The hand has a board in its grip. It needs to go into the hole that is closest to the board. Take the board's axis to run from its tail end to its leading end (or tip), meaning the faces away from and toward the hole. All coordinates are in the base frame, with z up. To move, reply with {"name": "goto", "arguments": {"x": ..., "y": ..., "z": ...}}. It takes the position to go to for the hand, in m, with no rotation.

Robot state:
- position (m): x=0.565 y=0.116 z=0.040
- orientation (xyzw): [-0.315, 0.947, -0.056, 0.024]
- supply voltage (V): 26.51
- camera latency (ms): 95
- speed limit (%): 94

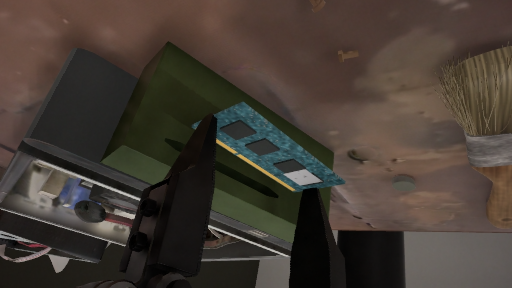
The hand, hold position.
{"name": "goto", "arguments": {"x": 0.565, "y": 0.116, "z": 0.040}}
